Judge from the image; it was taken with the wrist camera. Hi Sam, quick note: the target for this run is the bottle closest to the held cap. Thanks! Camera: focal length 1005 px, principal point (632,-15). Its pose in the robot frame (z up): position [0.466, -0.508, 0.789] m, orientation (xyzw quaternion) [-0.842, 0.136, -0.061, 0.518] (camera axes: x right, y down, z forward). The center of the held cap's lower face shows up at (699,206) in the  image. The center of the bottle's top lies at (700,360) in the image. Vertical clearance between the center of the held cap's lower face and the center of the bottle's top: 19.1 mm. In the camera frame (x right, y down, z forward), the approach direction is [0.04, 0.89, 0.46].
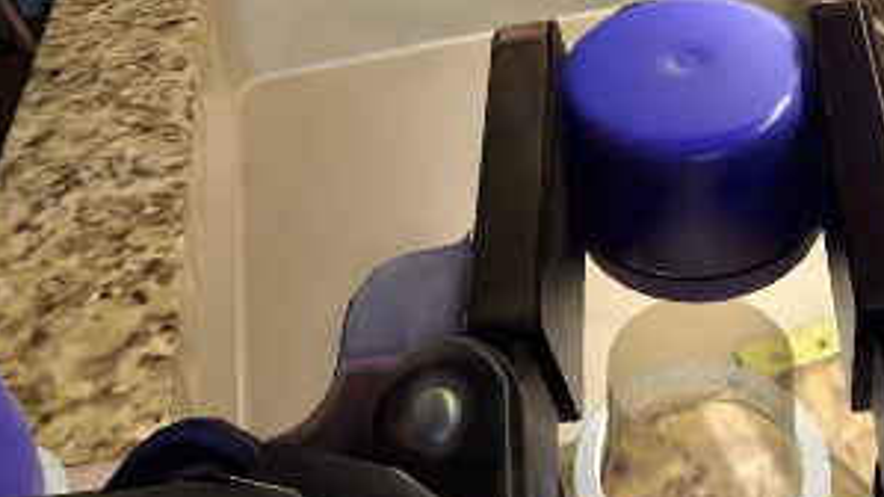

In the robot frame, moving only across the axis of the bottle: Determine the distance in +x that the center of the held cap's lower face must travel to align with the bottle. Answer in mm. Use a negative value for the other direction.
-2
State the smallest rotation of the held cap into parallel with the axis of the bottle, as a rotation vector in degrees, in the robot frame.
[-4, 5, 0]
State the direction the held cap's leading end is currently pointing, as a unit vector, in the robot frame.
[0.09, 0.08, -0.99]
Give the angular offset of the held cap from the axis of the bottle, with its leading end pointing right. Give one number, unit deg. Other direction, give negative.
4
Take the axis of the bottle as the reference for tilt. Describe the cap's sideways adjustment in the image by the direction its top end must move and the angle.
Right, 4°
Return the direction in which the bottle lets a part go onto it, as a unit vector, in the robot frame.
[0.00, 0.00, -1.00]
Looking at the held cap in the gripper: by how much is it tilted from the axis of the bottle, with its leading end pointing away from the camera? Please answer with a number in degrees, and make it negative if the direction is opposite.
6
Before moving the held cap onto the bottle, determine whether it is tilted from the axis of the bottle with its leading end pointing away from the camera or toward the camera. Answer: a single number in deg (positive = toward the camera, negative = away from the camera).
-6
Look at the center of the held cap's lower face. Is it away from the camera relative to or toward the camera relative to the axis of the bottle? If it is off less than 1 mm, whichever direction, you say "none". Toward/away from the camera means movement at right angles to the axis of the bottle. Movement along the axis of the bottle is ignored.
away
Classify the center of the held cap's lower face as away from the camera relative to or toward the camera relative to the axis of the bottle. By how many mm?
6 mm away
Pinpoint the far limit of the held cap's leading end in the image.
(697,123)
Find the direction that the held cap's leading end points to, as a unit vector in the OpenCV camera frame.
[0.10, 0.84, 0.54]
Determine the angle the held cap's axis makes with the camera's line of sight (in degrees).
45
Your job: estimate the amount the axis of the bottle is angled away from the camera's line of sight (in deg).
42
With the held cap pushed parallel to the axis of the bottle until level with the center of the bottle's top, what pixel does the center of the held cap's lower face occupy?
(700,325)
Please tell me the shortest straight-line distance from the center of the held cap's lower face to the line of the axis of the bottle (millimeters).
6
